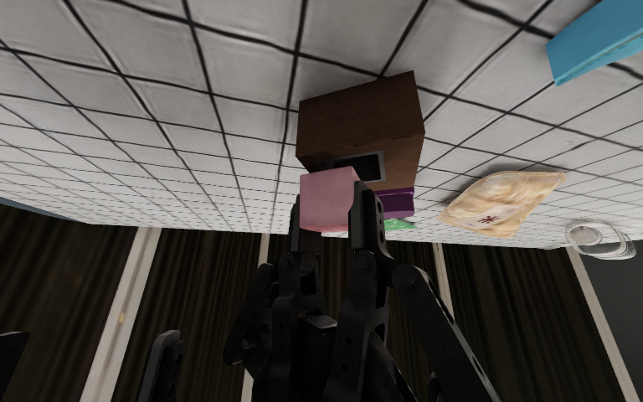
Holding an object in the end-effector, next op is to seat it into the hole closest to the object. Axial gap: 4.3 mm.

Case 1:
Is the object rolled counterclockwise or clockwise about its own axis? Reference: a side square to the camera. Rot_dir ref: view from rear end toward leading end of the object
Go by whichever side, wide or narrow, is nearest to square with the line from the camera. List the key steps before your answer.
Across its leading end, its midline runs from [310, 182] to [358, 175]
Square to the camera, that would run from [308, 180] to [358, 177]
So it's rolled about 18° counterclockwise
So: counterclockwise
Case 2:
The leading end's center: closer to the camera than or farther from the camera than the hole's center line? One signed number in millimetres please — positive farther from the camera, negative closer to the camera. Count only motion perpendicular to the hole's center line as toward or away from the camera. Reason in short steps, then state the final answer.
Leading end at [333, 179], hole at [352, 171]
Gap along the axis ≈ 4.3 mm
Pushed straight in, it lands at [333, 173]
Its miss has a component of 0.8 px farther from the camera
Scale that way ≈ 0.73 px/mm
Offset = 0.8 / 0.73 = 1.1 mm
So: 1.1
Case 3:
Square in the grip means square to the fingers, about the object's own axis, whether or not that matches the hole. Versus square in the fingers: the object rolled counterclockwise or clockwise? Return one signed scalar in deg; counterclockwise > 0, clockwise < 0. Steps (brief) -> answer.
Across its leading end, its midline runs from [310, 182] to [358, 175]
Square in the fingers, that would run from [312, 184] to [356, 173]
So it's rolled about 11° clockwise
So: -11
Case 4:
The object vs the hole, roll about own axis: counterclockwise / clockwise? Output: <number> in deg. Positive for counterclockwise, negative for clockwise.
3
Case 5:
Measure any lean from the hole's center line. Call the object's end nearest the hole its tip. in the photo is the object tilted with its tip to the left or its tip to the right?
left
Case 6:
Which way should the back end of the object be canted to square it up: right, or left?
It should be canted left.
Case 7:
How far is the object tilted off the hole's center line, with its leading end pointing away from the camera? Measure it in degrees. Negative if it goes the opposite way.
-6
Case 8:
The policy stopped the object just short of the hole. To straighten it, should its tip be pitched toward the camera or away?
Its tip should be pitched away from the camera.
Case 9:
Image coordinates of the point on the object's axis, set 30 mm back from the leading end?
[334, 224]
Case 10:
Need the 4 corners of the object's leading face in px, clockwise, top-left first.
[299, 174], [352, 164], [362, 183], [319, 189]
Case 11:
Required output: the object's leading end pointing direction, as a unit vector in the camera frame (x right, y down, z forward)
[-0.02, -0.97, 0.26]
